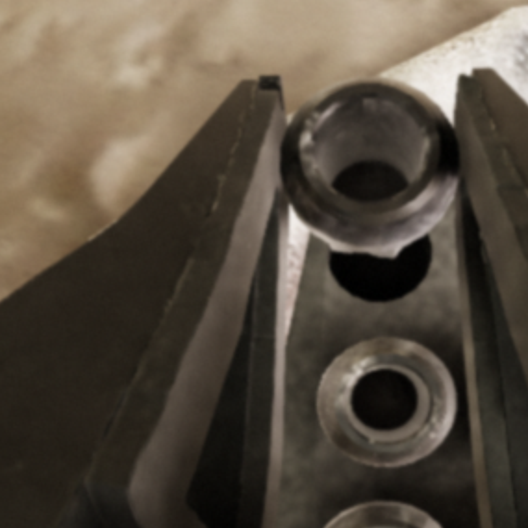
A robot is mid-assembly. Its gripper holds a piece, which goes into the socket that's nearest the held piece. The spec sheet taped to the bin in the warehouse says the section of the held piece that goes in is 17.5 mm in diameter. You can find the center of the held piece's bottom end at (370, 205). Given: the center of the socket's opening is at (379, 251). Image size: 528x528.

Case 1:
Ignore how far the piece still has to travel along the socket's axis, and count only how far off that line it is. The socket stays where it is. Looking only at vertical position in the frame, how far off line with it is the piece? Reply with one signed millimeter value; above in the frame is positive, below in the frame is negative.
+2.3 mm

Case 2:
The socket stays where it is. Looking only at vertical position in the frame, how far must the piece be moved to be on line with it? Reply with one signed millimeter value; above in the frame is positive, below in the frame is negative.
-2.3 mm

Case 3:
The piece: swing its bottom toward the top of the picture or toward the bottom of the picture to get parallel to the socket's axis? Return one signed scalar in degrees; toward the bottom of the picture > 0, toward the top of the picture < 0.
-1

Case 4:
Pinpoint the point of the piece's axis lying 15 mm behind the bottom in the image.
(369, 178)

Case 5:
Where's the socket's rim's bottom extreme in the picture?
(379, 302)

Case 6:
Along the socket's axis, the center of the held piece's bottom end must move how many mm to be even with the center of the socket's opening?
Unclear from nearly end-on: about 20 to 35 mm. A look from the side would settle it.

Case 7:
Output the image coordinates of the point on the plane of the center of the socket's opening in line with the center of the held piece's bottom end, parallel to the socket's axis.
(367, 239)
